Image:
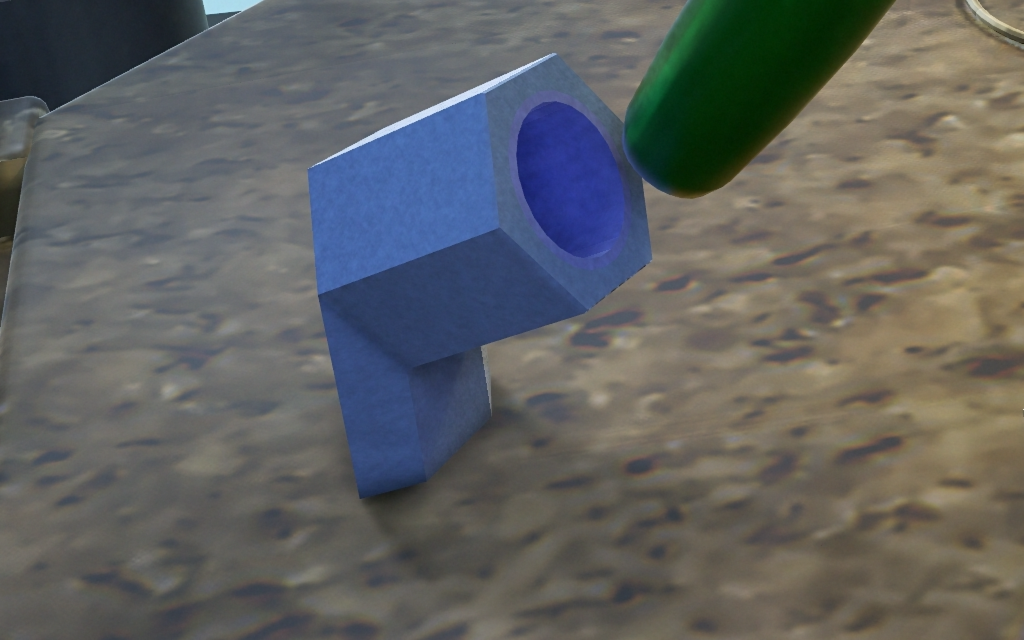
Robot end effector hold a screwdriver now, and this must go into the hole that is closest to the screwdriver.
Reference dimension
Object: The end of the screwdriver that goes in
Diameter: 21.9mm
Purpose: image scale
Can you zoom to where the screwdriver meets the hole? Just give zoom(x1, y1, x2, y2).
zoom(290, 0, 860, 570)
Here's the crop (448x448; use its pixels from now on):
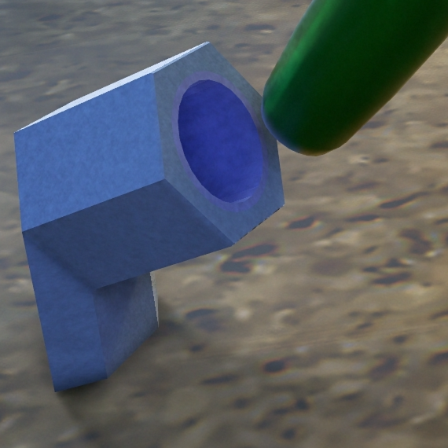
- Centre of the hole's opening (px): [221, 141]
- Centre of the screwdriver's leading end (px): [293, 129]
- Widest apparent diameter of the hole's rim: 129 px
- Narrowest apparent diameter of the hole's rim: 77 px
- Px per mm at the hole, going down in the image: 5.3
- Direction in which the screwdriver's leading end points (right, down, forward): [-0.43, 0.59, 0.69]
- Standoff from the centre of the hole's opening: 7.1 mm
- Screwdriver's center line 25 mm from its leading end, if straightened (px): [402, 89]
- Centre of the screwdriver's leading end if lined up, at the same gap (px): [250, 130]
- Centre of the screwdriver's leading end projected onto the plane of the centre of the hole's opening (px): [264, 140]
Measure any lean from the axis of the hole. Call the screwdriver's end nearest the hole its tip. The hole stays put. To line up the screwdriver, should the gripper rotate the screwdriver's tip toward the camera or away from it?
Rotate the tip 8° toward the camera.
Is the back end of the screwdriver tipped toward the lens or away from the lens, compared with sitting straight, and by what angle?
Toward the lens, 8°
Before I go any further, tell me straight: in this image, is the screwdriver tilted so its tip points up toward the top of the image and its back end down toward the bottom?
No
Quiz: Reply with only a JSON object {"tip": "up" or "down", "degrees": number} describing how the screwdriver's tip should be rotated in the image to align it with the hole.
{"tip": "up", "degrees": 26}
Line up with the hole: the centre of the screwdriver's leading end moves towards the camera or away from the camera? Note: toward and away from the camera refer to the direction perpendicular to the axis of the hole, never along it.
Towards
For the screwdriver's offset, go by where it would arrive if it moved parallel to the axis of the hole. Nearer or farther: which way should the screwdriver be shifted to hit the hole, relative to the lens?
Nearer
